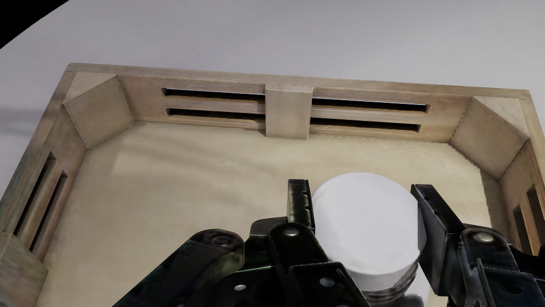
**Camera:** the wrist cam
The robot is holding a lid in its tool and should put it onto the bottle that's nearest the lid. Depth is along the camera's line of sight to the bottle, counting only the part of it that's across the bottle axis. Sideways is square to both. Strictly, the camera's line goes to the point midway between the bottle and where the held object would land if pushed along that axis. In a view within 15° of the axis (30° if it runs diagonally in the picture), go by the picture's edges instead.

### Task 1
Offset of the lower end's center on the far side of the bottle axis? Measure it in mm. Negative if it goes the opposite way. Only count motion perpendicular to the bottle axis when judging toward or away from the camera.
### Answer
-9
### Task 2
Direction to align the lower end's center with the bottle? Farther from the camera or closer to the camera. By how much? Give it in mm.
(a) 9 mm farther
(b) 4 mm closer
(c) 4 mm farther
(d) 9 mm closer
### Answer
a
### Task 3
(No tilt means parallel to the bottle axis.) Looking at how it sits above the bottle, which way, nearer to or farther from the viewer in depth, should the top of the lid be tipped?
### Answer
Toward the viewer
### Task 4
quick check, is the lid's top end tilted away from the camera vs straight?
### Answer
yes
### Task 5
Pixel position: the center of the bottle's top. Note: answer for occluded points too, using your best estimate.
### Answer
x=375, y=246
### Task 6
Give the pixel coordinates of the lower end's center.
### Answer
x=361, y=236
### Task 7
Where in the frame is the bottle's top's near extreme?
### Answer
x=360, y=286
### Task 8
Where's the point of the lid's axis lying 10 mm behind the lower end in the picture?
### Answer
x=366, y=220
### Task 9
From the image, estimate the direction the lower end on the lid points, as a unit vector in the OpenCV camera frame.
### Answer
[-0.02, 0.66, 0.75]
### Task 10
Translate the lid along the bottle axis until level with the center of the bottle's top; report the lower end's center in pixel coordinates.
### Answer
x=353, y=261
